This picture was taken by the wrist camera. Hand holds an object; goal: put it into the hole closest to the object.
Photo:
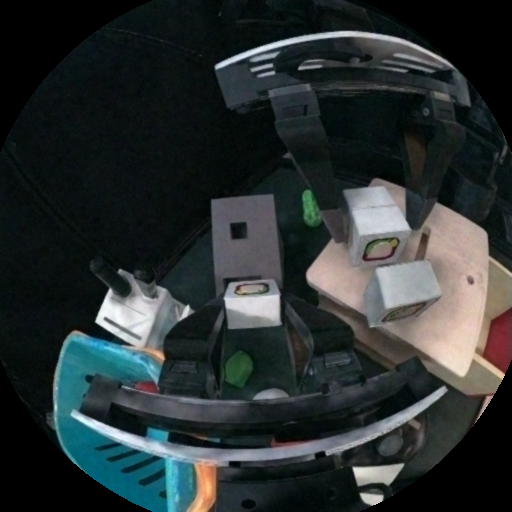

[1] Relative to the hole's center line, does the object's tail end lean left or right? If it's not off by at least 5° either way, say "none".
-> none
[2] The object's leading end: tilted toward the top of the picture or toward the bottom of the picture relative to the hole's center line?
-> Up
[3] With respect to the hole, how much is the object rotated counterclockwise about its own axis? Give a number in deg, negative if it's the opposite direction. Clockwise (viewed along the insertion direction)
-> -1
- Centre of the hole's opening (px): (243, 289)
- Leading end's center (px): (252, 293)
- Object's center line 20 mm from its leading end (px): (252, 303)
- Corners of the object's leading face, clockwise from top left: (229, 282), (273, 279), (274, 304), (232, 307)
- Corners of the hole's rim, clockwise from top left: (223, 278), (261, 275), (263, 299), (225, 302)
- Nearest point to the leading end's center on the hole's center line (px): (240, 293)
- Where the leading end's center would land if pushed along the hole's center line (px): (253, 289)
